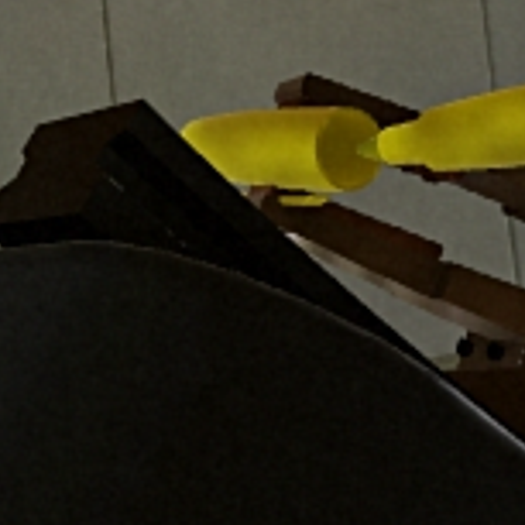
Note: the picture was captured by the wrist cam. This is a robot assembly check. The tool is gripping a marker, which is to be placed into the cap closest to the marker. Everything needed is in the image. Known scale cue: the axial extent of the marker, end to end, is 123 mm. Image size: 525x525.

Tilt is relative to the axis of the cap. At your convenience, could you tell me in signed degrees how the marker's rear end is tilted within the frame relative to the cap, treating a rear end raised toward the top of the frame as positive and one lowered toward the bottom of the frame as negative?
+6°

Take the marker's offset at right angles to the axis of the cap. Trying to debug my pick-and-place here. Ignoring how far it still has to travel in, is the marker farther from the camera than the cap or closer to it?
Closer

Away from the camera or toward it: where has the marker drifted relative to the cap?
Toward it

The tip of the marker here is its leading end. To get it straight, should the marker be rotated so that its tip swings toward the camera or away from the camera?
Away from the camera

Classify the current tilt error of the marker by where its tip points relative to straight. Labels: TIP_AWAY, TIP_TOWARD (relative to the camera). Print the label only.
TIP_TOWARD

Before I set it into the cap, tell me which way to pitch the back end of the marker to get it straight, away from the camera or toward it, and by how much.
Toward the camera by 13°
